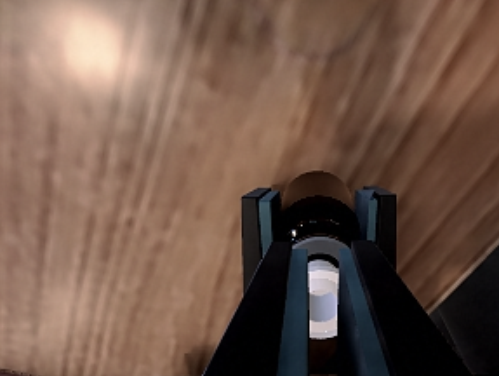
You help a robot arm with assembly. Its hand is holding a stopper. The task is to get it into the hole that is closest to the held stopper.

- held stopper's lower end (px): [318, 278]
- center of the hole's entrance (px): [319, 274]
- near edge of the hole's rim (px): [318, 254]
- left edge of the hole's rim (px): [297, 275]
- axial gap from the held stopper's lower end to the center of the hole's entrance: 0.23 cm
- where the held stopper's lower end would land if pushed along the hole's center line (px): [318, 273]
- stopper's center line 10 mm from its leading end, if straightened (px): [319, 303]
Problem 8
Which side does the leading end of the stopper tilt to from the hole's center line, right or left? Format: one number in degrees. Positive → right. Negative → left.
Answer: -0.6
